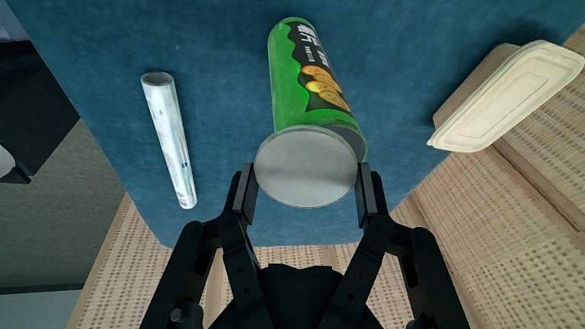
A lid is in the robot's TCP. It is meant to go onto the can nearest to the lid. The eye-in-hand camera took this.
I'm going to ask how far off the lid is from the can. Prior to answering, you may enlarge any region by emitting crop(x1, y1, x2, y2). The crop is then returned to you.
crop(200, 79, 450, 329)
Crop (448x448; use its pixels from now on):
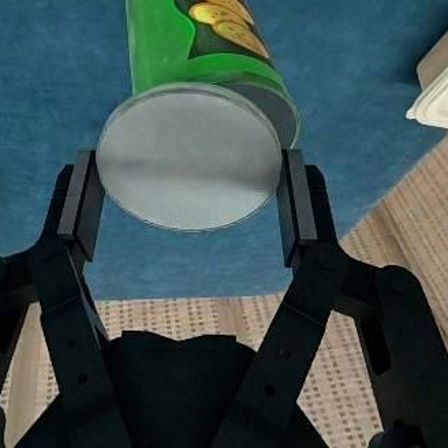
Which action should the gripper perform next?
Swing the lid's tail end 8.4 deg right and 12.5 deg to the far side, pivoting on its leading end. Move the lid 13.0 mm right and 6.1 mm to the far side. Then push it straight on.
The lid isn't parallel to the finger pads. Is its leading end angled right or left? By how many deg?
0.1 deg left
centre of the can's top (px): x=218, y=145
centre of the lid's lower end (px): x=187, y=160
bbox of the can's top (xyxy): [136, 80, 299, 192]
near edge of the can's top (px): x=207, y=83
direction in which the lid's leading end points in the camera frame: [0.08, -0.63, 0.77]
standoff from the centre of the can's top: 9.3 mm
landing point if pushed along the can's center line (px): x=184, y=142
